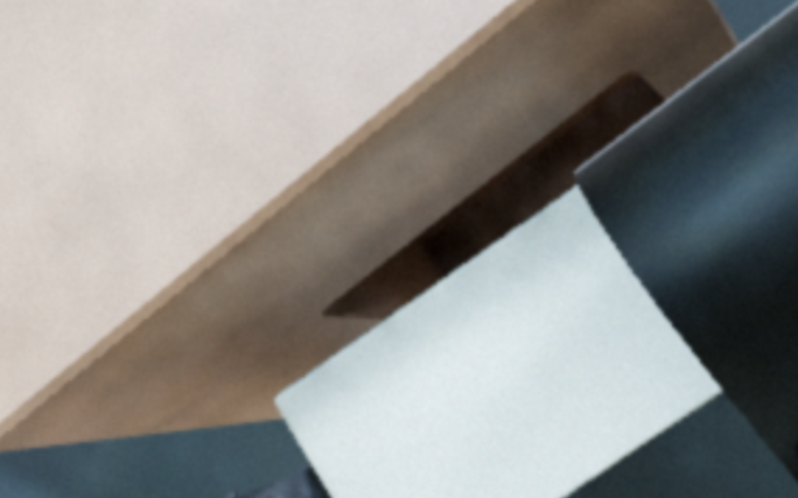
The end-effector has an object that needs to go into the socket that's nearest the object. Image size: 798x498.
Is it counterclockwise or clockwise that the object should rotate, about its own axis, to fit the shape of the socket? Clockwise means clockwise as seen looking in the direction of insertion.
counterclockwise

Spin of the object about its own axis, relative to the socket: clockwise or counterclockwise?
clockwise

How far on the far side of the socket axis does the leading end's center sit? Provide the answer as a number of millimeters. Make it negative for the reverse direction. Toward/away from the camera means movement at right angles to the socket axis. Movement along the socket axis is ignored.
-5

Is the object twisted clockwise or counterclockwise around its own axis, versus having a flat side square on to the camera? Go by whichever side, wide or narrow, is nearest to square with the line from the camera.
counterclockwise

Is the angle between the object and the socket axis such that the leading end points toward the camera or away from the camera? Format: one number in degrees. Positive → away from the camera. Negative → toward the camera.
-7
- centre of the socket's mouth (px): (538, 219)
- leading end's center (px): (486, 283)
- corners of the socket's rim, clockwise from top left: (315, 316), (632, 67), (711, 145), (474, 323)
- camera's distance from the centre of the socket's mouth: 11.5 cm
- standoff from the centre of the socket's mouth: 4 mm
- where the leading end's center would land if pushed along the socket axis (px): (466, 251)
